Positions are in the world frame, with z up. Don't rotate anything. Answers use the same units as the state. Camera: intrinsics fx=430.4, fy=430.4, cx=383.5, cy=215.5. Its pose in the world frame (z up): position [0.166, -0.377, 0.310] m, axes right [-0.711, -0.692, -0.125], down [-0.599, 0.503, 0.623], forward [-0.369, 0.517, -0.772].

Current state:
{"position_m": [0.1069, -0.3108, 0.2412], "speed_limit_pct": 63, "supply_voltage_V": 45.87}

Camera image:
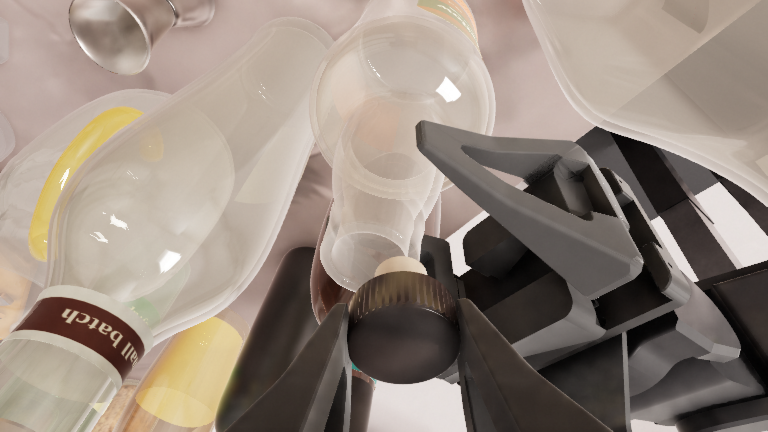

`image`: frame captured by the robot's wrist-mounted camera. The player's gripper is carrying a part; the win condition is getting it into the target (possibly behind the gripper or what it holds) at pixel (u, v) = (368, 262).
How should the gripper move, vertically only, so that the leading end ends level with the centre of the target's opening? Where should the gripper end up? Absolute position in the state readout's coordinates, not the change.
[0.1069, -0.3108, 0.2385]
